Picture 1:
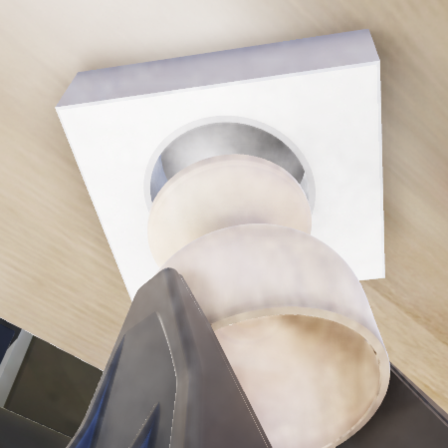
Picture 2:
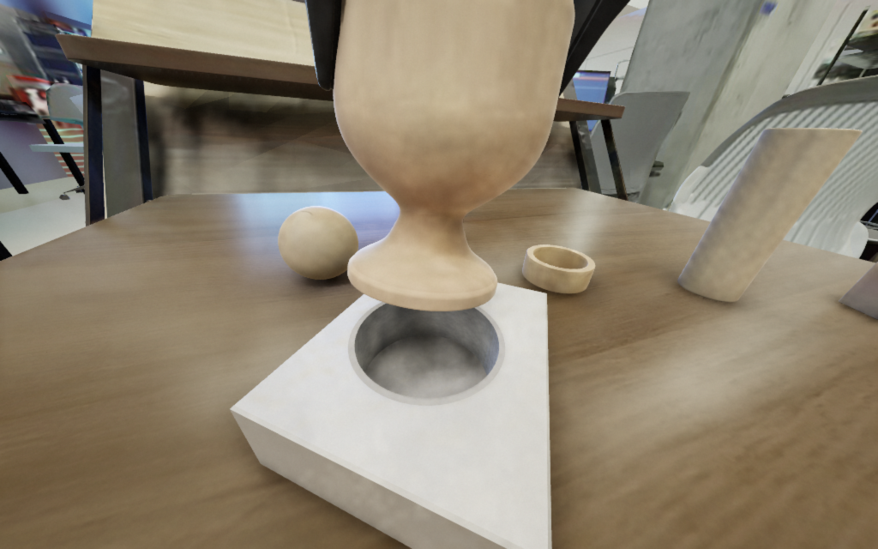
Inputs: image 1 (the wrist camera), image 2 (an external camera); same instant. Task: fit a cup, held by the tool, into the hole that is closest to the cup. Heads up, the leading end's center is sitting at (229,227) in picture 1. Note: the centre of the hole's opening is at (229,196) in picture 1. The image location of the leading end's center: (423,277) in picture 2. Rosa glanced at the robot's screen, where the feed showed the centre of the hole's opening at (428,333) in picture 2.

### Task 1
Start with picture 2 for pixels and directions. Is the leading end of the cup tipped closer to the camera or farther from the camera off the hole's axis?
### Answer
closer
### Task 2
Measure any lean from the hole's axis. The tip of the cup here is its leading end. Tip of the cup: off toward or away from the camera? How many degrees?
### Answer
Toward, 9°
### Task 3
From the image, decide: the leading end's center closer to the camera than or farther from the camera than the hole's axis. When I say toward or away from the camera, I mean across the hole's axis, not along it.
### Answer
farther
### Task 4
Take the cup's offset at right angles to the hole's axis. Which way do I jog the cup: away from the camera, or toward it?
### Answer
toward
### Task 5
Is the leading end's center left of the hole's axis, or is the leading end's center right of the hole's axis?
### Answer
left
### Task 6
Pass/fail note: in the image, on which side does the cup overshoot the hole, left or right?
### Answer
Left
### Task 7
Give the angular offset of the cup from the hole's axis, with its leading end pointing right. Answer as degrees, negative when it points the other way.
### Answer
-5
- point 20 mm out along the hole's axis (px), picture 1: (225,238)
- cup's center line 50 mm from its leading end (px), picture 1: (262,372)
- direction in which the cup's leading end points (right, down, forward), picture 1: [-0.17, -0.66, 0.73]
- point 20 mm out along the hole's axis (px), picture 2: (430,279)
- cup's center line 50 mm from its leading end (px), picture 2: (450,66)
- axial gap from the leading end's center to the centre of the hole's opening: 19.1 mm
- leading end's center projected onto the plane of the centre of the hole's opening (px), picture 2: (422,328)
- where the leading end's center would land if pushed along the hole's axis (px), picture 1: (233,187)
